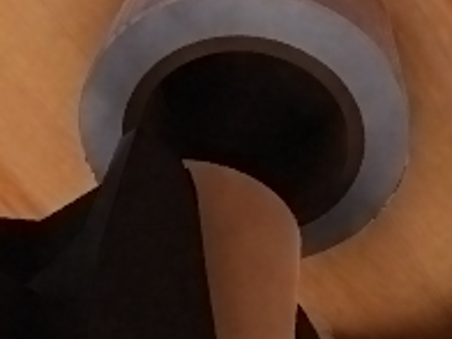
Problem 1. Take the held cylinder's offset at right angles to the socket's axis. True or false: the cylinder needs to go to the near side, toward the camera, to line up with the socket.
True

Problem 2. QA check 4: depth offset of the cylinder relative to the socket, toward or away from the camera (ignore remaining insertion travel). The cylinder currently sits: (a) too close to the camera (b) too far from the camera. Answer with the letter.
b

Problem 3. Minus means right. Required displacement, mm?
-4.3 mm

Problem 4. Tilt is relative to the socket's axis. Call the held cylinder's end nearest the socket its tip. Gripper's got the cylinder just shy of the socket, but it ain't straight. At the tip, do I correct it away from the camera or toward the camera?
Away
